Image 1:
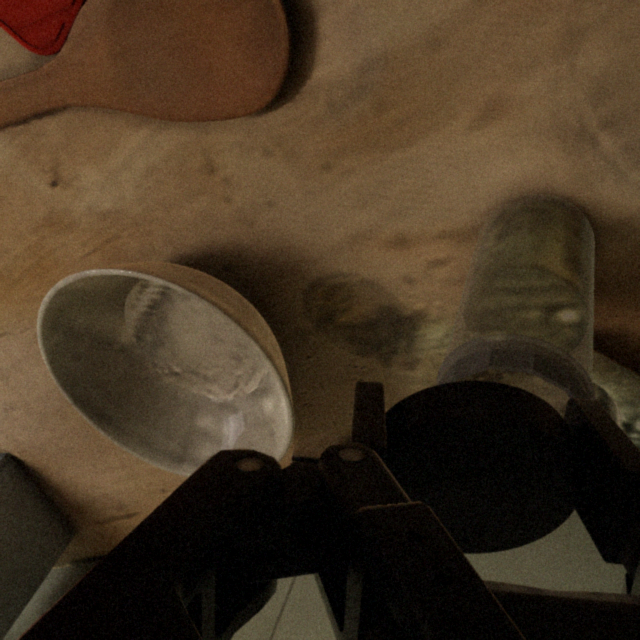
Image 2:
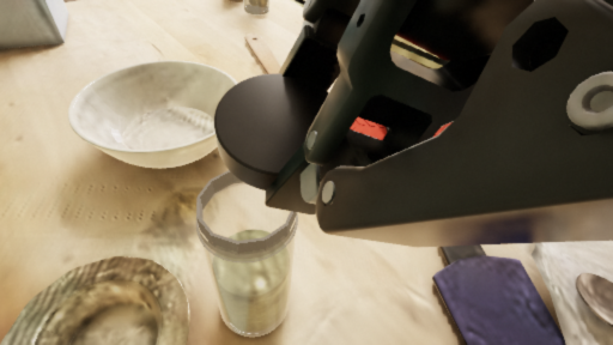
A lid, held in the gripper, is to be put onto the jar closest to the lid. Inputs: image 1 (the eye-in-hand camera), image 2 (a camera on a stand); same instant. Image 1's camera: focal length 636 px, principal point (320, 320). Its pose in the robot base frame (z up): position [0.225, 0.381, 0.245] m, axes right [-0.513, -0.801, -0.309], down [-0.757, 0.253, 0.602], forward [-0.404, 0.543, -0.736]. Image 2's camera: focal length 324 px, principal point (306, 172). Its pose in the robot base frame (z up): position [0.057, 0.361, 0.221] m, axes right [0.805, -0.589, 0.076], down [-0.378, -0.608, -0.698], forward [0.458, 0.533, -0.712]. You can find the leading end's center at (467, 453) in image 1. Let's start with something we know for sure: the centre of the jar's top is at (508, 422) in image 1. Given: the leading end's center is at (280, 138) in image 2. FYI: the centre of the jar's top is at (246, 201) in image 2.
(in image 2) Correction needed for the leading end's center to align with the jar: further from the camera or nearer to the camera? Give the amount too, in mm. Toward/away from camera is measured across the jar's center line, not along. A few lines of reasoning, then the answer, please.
Image 2: leading end at (280, 138), jar at (246, 201)
Image 1: leading end at (467, 453), jar at (508, 422)
Let g be the gap along the axis, d the offset away from image 2's camera, and s the offset to the right in image 2
s ≈ 14.9 mm
In image 2 it looks 24.1 mm out along the axis: 0.64 g + 0.77 d - 0.06 s = 24.1
In image 1 it looks -8.9 mm across the axis (right is positive): -1.0 d + 0.05 s = -8.9
Solving: g = 27.4 mm, d = 9.6 mm
Answer: Nearer, 9.6 mm

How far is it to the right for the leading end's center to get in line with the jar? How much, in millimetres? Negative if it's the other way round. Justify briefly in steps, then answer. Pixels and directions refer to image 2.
Leading end at (280, 138), jar at (246, 201)
Gap along the axis ≈ 27.8 mm
Pushed straight on, it lands at (279, 184)
Its miss has a component of 32.7 px to the right
Scale that way ≈ 2.19 px/mm
Offset = 32.7 / 2.19 = 14.9 mm
Answer: -14.9

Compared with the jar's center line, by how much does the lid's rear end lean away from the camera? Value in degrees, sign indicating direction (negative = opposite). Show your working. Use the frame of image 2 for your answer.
Leading end at (280, 138)
10 mm back along its center line: (281, 123)
If it were straight, that would be at (280, 119)
The difference has a component of 3.5 px nearer to the camera
At about 1.57 px/mm, that's 3.5 / 1.57 = 2.2 mm
Its rear end leans asin(2.2 / 10) = 13° that way, so its leading end points further from the camera
Answer: -13

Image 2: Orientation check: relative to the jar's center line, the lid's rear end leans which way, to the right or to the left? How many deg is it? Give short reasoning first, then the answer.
Leading end at (280, 138)
10 mm back along its center line: (281, 123)
If it were straight, that would be at (280, 119)
The difference has a component of 0.7 px to the right
At about 2.58 px/mm, that's 0.7 / 2.58 = 0.3 mm
Its rear end leans asin(0.3 / 10) = 2° that way, so its leading end points to the left
Answer: Right, 2 deg
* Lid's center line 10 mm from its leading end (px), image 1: (471, 485)
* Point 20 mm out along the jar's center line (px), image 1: (501, 475)
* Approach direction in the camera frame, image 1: [0.31, -0.60, 0.74]
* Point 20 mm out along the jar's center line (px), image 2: (244, 169)
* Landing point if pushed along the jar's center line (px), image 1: (481, 380)

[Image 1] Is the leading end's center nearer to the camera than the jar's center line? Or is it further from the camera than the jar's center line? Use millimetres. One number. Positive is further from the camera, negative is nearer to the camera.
-15.1
